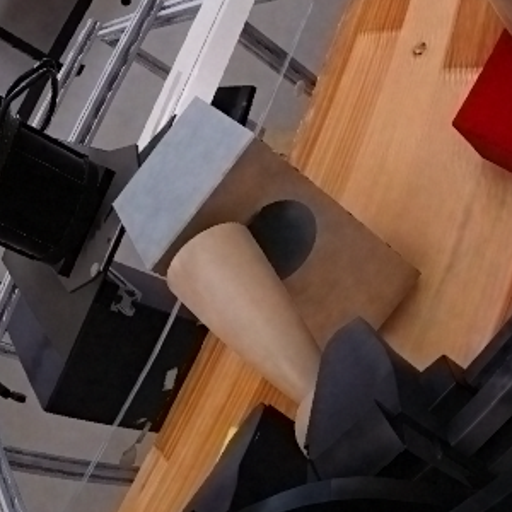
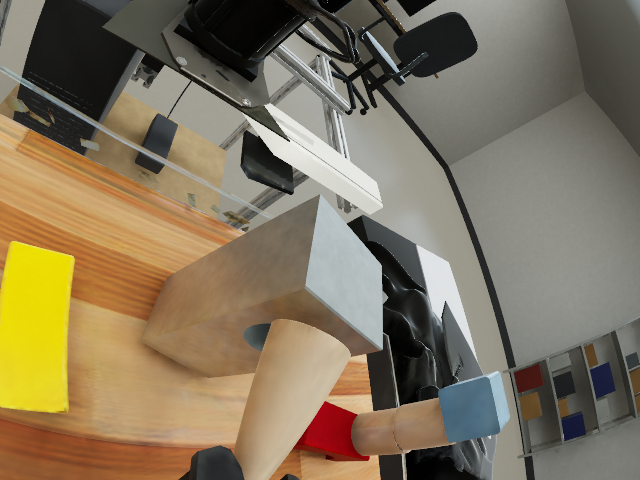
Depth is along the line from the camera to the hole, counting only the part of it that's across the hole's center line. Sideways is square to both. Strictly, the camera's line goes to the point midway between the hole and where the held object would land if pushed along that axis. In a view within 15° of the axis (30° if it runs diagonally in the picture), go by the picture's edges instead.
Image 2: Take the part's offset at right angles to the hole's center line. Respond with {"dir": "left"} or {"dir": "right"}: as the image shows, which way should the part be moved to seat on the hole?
{"dir": "left"}
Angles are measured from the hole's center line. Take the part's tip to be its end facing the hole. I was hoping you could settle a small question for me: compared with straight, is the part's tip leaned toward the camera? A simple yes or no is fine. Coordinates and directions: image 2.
Yes
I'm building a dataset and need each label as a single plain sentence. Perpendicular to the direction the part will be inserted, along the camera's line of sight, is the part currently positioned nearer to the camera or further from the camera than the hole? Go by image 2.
It is positioned nearer to the camera.
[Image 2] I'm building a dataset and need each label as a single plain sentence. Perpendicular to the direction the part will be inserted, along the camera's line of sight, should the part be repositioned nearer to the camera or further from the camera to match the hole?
It should be repositioned further from the camera.
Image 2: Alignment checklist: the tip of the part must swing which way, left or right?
left
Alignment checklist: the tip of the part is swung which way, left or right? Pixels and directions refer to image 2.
right
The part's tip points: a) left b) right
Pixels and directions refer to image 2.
b
